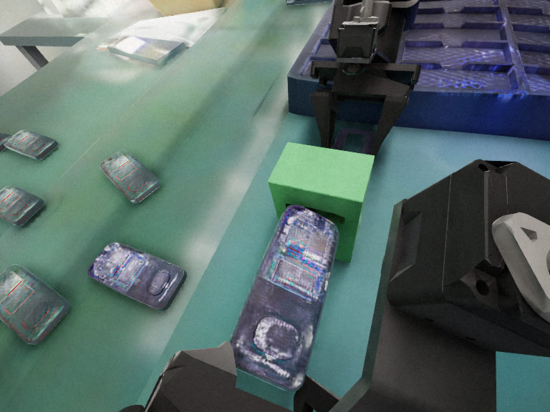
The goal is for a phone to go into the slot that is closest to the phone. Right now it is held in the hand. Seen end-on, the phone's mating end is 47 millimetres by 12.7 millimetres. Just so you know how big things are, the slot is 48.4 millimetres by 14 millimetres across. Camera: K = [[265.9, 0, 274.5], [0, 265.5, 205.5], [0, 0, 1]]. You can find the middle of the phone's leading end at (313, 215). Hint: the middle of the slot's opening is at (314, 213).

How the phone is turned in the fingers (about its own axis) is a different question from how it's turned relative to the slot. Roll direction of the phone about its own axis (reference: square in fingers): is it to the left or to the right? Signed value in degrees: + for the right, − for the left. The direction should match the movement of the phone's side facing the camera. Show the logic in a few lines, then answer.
Across its leading end, its midline runs from (294, 205) to (333, 224)
Square in the fingers, that would run from (294, 205) to (333, 224)
So it's rolled about 0°
Final answer: 0
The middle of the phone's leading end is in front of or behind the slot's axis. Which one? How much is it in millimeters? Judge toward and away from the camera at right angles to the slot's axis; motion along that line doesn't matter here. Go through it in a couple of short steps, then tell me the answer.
Leading end at (313, 215), slot at (314, 213)
Gap along the axis ≈ 1.6 mm
Pushed straight in, it lands at (314, 213)
Its miss has a component of 0.3 px toward the viewer
Scale that way ≈ 0.64 px/mm
Offset = 0.3 / 0.64 = 0.5 mm
Final answer: In front, 0.5 mm
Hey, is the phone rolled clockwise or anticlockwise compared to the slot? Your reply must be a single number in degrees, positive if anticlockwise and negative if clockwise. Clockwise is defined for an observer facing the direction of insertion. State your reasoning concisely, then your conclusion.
Across its leading end, its midline runs from (294, 205) to (333, 224)
Matched to the slot, that would run from (292, 210) to (335, 219)
So it's rolled about 26° clockwise
Final answer: -26
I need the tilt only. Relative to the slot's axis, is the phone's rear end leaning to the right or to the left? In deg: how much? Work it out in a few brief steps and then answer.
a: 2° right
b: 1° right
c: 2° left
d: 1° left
Leading end at (313, 215)
50 mm back along its center line: (295, 271)
If it were straight, that would be at (292, 272)
The difference has a component of 2.0 px to the right
At about 1.46 px/mm, that's 2.0 / 1.46 = 1.4 mm
Its rear end leans asin(1.4 / 50) = 2° that way, so its leading end points to the left
Final answer: a
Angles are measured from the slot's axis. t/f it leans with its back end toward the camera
true
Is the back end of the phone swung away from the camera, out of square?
No
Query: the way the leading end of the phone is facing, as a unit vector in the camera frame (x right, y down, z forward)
[0.33, -0.75, 0.57]
